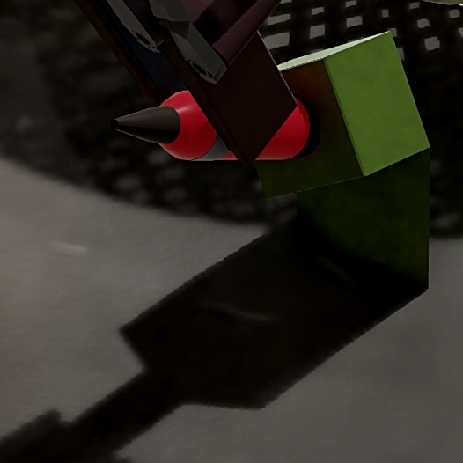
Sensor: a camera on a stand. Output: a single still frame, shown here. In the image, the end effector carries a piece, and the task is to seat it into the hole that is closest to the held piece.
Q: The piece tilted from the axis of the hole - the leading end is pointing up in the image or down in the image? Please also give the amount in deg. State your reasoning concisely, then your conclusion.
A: Leading end at [287, 126]
50 mm back along its center line: [170, 125]
If it were straight, that would be at [156, 181]
The difference has a component of 46.7 px up in the image
At about 3.96 px/mm, that's 46.7 / 3.96 = 11.8 mm
Its tail end leans asin(11.8 / 50) = 14° that way, so its leading end points down in the image
Answer: 14 deg down
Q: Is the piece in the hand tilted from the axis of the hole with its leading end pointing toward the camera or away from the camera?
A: Away
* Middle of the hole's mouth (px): [294, 124]
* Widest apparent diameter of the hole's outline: 69 px
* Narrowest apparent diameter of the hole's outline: 48 px
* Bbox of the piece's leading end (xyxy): [261, 95, 312, 158]
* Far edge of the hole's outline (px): [272, 133]
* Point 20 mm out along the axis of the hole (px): [243, 145]
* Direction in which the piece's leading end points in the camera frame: [0.61, 0.01, 0.79]
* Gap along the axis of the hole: 3.4 mm
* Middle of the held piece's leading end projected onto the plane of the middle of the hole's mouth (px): [295, 123]
